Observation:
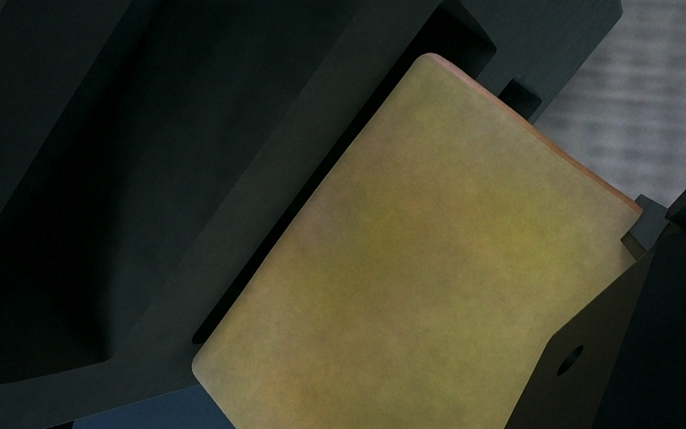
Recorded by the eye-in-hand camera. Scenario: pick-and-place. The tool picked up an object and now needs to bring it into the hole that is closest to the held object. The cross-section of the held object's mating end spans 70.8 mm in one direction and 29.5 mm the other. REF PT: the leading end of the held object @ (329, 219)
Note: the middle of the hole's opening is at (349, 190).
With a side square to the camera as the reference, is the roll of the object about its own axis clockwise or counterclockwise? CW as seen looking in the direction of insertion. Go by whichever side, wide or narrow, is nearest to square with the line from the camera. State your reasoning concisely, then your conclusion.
Across its leading end, its midline runs from (226, 354) to (447, 63)
Square to the camera, that would run from (197, 356) to (459, 83)
So it's rolled about 17° counterclockwise
Answer: Counterclockwise
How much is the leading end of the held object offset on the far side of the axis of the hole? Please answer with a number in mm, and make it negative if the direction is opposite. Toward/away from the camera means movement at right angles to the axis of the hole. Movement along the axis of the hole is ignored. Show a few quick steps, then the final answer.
Leading end at (329, 219), hole at (349, 190)
Gap along the axis ≈ 1.6 mm
Pushed straight in, it lands at (323, 213)
Its miss has a component of 3.5 px closer to the camera
Scale that way ≈ 2.01 px/mm
Offset = 3.5 / 2.01 = 1.7 mm
Answer: -1.7
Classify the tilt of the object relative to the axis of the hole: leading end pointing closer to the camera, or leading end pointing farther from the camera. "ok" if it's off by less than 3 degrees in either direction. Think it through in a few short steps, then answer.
Leading end at (329, 219)
30 mm back along its center line: (448, 333)
If it were straight, that would be at (449, 332)
The difference has a component of 0.3 px closer to the camera
At about 0.87 px/mm, that's 0.3 / 0.87 = 0.3 mm
Its tail end leans asin(0.3 / 30) = 1° that way, so its leading end points farther from the camera
Answer: ok
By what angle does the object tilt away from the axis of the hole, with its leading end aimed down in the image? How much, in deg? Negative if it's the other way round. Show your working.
Leading end at (329, 219)
30 mm back along its center line: (448, 333)
If it were straight, that would be at (449, 332)
The difference has a component of 1.5 px down in the image
At about 5.93 px/mm, that's 1.5 / 5.93 = 0.3 mm
Its tail end leans asin(0.3 / 30) = 1° that way, so its leading end points up in the image
Answer: -1
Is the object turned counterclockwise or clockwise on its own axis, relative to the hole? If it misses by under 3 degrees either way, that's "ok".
ok
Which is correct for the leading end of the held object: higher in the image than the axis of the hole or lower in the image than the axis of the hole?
Lower
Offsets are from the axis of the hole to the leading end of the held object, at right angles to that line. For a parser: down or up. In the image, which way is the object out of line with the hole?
down
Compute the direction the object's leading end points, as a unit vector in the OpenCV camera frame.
[-0.67, -0.64, 0.37]
